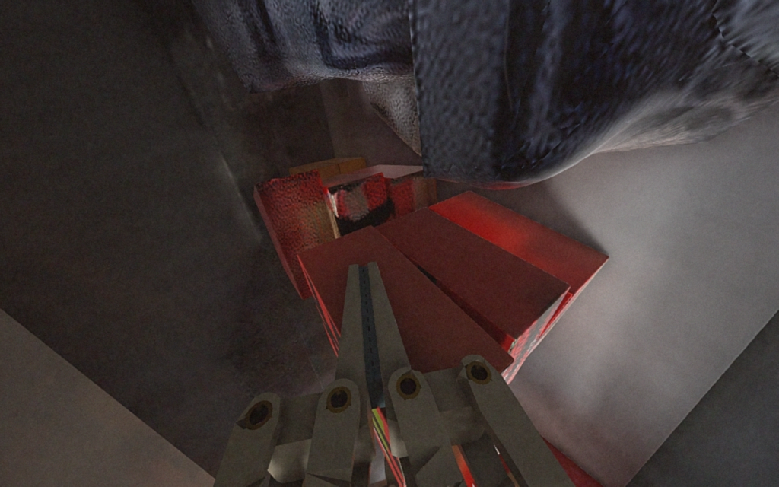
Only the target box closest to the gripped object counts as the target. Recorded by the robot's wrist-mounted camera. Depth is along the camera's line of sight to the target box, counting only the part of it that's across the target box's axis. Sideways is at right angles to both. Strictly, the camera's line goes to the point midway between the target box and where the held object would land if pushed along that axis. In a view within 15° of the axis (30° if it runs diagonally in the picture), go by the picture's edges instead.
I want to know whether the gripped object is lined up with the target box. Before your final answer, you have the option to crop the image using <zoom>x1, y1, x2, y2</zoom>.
<zoom>320, 107, 700, 487</zoom>
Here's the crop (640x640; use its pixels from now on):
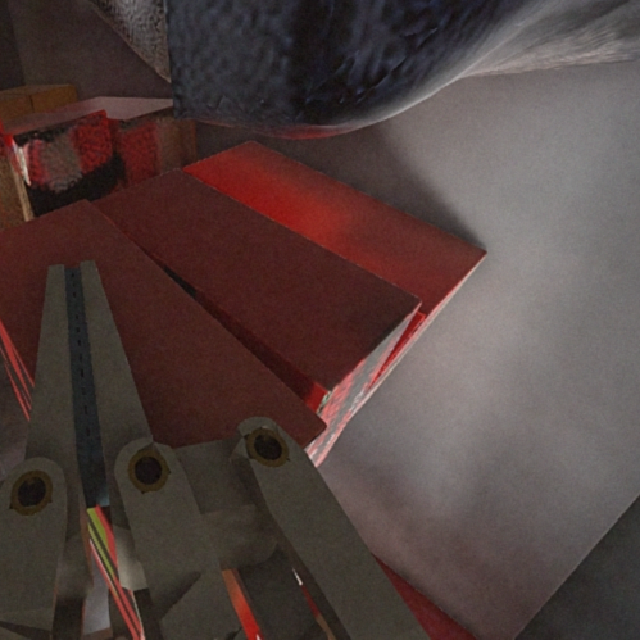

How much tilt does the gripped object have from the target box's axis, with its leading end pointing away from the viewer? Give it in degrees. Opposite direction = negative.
-3

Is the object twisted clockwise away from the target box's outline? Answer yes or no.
Yes

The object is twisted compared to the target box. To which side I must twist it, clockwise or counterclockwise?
Counterclockwise

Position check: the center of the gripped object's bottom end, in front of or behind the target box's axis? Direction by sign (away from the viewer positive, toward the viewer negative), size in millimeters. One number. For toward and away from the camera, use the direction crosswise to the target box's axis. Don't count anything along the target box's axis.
-5.9

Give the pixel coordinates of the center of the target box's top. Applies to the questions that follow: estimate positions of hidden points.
x=168, y=367

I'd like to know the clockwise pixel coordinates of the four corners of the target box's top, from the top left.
x=87, y=201, x=331, y=393, x=252, y=541, x=100, y=356

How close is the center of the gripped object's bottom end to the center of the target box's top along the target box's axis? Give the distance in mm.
4.7 mm

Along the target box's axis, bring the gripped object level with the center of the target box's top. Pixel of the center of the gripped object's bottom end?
x=173, y=365
